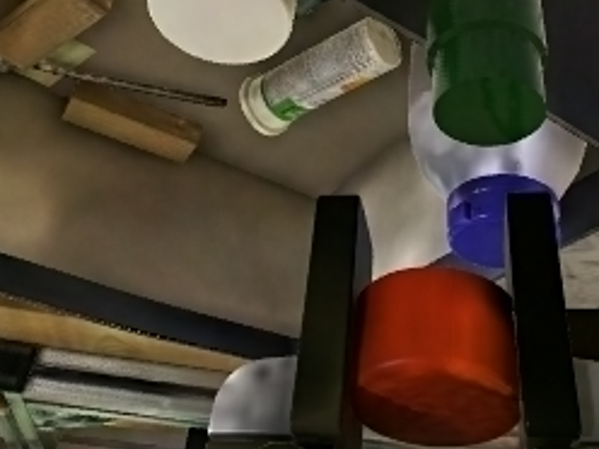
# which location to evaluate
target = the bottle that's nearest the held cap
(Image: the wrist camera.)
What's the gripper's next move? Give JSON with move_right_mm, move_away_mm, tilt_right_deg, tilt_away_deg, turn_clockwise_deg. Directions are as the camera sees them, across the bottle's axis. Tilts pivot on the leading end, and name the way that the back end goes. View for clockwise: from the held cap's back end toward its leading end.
{"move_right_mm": 10.0, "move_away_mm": 5.5, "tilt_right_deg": 0, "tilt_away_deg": 8, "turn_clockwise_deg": 0}
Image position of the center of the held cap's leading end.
(435, 313)
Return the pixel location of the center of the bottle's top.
(489, 114)
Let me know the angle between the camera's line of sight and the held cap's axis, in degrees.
59
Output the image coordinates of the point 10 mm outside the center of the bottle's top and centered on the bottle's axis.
(490, 155)
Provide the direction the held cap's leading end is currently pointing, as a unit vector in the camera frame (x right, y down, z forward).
[0.08, -0.64, 0.77]
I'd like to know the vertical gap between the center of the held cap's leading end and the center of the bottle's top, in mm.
43.9
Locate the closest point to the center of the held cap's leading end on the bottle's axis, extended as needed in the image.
(499, 329)
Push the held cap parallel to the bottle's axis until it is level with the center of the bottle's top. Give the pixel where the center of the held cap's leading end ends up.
(438, 97)
